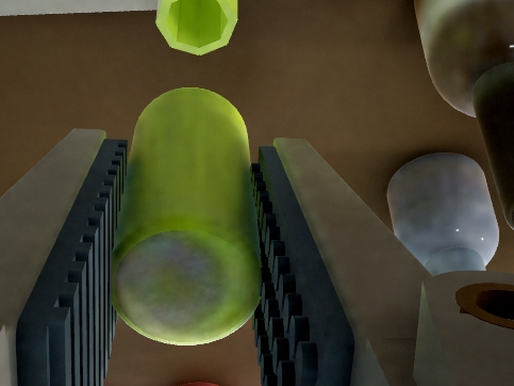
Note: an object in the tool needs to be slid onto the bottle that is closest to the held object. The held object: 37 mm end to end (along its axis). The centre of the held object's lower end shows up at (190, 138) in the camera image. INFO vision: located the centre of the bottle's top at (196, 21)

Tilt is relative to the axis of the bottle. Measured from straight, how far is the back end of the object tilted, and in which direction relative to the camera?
16°, toward the camera
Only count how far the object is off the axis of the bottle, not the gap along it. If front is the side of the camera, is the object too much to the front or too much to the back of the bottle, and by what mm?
Too much to the back, 6.1 mm.
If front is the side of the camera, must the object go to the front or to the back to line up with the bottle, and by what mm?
To the front, 6.1 mm.
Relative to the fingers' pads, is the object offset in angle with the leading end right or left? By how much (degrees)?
0°
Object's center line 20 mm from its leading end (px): (187, 209)
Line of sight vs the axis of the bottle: 34°
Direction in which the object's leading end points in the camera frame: [0.00, -0.57, 0.82]
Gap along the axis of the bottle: 20.5 mm
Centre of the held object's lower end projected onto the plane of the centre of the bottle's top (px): (194, 53)
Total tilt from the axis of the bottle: 16°
